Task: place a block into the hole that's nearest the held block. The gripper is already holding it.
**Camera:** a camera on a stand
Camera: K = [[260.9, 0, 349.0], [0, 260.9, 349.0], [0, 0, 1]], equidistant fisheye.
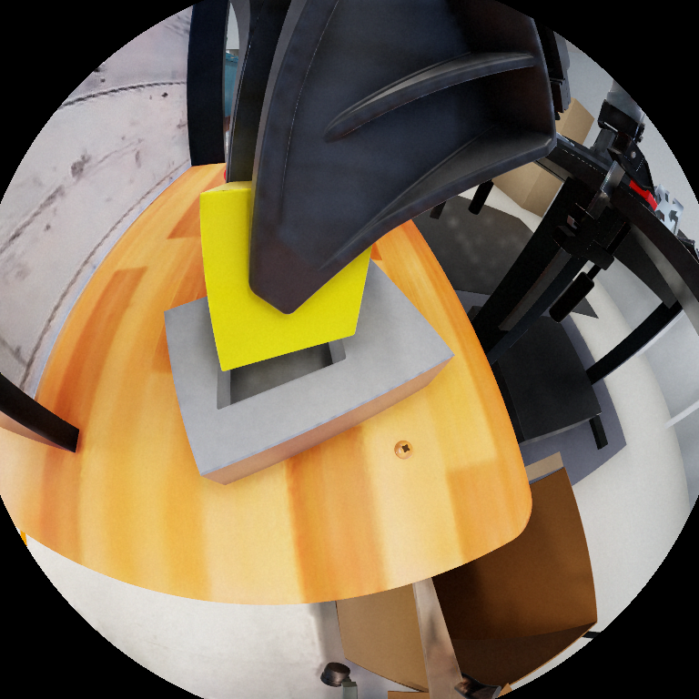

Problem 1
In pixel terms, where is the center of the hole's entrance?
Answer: (280, 338)
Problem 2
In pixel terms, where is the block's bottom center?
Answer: (290, 321)
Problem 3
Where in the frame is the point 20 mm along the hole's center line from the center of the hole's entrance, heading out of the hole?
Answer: (278, 292)
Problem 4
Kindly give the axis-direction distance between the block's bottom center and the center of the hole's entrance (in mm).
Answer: 6.5 mm
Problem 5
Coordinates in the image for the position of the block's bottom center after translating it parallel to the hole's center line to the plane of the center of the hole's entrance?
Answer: (290, 334)
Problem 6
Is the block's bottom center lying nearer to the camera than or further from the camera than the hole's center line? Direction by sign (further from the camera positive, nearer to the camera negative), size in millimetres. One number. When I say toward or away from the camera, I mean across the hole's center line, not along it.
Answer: +1.3
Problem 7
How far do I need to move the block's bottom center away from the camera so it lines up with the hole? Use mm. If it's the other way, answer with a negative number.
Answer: -1.3
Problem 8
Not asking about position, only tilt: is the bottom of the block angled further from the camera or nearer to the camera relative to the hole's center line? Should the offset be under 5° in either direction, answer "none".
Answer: nearer
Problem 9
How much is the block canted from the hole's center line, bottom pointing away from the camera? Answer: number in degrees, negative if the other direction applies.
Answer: -16
